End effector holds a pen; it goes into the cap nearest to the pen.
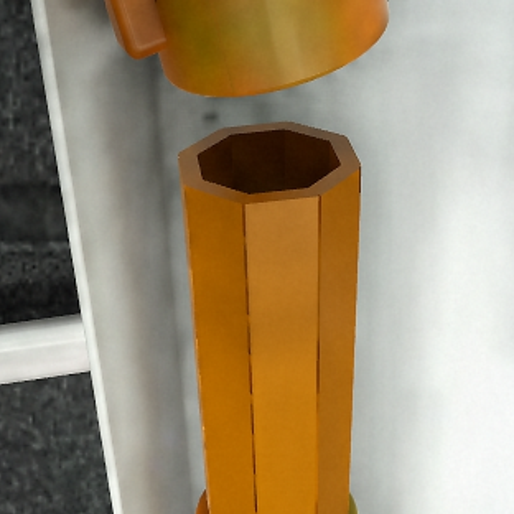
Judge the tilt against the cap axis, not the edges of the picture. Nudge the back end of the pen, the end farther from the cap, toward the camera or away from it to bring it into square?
Away from it
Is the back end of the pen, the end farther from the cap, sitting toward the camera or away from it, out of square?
Toward the camera
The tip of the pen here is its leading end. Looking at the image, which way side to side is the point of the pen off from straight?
Right
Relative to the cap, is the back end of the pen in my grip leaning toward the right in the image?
No
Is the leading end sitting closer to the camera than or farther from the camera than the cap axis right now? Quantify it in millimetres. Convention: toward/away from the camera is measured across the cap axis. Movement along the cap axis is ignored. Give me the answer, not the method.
3 mm closer
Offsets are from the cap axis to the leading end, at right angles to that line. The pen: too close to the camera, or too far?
Too close
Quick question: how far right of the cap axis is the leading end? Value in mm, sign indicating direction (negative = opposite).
-2
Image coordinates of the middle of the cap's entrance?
(274, 43)
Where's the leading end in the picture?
(267, 159)
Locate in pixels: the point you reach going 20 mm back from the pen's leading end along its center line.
(272, 375)
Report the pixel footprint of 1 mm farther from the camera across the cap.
5.5
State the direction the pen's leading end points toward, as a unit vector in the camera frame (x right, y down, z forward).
[-0.06, -0.78, -0.62]
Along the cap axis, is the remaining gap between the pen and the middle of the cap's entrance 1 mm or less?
No
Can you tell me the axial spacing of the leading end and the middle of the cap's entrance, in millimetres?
7
